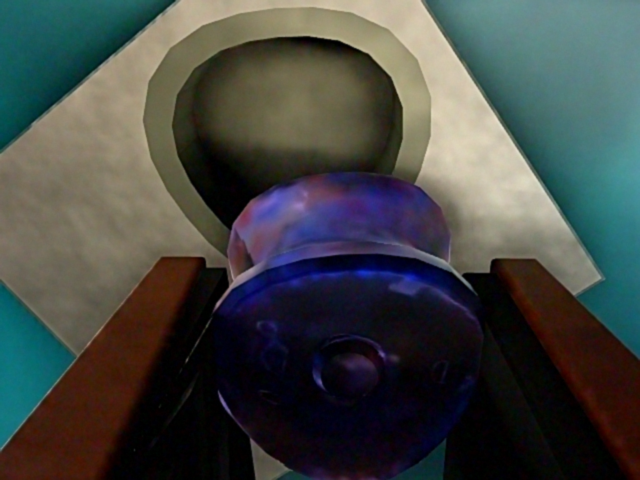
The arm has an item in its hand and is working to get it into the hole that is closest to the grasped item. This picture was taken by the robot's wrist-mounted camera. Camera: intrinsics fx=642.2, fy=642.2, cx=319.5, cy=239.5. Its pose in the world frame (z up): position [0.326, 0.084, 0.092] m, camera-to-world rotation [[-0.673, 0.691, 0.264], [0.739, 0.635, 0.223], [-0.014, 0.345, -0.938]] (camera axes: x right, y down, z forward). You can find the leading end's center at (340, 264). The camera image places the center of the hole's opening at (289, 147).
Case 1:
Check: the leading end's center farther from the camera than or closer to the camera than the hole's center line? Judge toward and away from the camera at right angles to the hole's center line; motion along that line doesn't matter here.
Farther
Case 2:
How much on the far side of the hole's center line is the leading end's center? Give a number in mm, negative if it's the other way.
11
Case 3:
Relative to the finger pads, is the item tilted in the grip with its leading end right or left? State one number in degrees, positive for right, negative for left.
-0.5
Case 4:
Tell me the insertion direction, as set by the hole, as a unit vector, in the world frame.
[0.00, 0.00, -1.00]
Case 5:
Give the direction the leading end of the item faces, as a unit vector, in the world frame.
[-0.03, -0.06, -1.00]
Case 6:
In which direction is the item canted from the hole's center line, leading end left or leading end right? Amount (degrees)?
Left, 1.4°
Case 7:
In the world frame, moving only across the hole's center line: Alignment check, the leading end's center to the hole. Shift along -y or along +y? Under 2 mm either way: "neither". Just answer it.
-y
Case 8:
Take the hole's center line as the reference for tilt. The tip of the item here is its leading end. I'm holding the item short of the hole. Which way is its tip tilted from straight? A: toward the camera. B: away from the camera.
A
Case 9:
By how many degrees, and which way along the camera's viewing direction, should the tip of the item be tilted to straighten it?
3.6° away from the camera
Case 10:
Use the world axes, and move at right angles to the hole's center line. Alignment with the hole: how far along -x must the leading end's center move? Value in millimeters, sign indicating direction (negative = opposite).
5
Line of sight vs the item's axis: 26.2°
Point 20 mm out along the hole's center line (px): (275, 197)
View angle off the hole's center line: 12.5°
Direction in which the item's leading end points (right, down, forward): [-0.01, -0.40, 0.91]
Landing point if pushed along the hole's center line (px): (339, 245)
